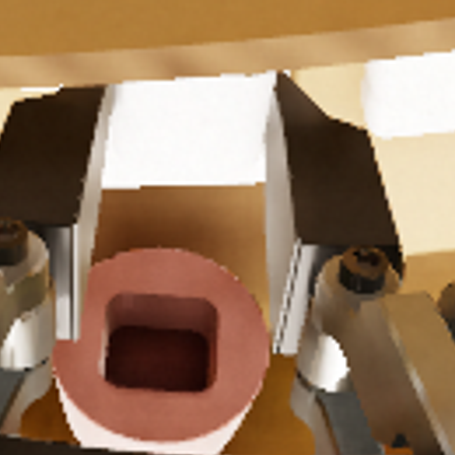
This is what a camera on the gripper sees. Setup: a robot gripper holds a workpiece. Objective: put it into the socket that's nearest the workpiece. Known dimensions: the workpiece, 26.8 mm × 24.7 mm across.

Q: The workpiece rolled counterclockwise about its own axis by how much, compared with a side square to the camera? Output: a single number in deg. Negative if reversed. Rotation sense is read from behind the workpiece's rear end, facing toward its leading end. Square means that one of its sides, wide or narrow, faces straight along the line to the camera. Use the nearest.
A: +2.1
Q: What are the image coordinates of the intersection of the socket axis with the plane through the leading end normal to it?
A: (177, 216)
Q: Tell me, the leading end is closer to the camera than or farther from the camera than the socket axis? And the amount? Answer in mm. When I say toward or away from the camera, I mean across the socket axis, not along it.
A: 19.7 mm farther
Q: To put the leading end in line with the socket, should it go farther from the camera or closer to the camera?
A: Closer
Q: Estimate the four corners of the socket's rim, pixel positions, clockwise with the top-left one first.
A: (108, 289), (219, 298), (216, 394), (97, 385)
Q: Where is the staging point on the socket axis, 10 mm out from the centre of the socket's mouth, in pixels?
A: (162, 329)
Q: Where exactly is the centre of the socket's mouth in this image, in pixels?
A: (160, 341)
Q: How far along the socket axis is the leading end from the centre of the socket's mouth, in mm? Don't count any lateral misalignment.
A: Hard to tell at this size: about 53 to 75 mm. A closer look would help.
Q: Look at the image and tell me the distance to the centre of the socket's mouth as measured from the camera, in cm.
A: 20.7 cm
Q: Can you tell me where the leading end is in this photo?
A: (187, 126)
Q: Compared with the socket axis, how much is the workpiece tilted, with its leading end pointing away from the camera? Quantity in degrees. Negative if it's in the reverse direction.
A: -5.6
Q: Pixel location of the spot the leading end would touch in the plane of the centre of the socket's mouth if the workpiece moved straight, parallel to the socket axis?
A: (168, 272)
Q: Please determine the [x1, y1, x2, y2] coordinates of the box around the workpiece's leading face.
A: [114, 77, 257, 179]
